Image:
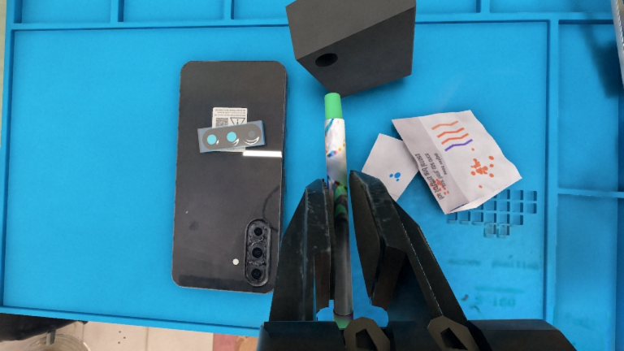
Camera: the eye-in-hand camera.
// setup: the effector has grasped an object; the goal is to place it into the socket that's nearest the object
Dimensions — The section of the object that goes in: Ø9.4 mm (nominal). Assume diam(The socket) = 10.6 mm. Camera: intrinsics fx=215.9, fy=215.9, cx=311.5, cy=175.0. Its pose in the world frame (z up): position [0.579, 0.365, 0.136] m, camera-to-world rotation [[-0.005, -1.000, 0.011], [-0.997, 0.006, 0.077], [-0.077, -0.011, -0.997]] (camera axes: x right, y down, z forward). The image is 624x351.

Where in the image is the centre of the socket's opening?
(326, 60)

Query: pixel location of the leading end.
(332, 95)

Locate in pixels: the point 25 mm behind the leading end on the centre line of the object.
(334, 148)

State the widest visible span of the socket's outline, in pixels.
24

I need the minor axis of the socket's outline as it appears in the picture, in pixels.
12

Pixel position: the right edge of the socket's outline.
(337, 57)

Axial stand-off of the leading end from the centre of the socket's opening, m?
0.0156 m

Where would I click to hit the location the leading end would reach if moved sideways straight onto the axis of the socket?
(332, 93)

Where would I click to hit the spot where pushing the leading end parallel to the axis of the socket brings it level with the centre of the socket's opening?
(326, 62)

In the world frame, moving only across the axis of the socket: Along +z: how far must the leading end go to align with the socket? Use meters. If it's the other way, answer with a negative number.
+0.0018

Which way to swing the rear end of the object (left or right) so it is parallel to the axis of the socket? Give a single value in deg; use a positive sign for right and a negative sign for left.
+8

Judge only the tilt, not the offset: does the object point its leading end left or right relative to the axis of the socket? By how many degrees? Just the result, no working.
8° right

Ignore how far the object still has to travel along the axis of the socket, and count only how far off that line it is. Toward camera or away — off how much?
1.8 mm away from the camera.

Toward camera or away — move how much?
1.8 mm toward the camera.

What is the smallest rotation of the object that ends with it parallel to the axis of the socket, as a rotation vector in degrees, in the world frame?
[0, 0, 8]

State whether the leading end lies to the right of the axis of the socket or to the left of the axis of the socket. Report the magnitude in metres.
0.0003 m left

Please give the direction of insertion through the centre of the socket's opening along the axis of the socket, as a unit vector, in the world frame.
[0.98, 0.18, 0.00]
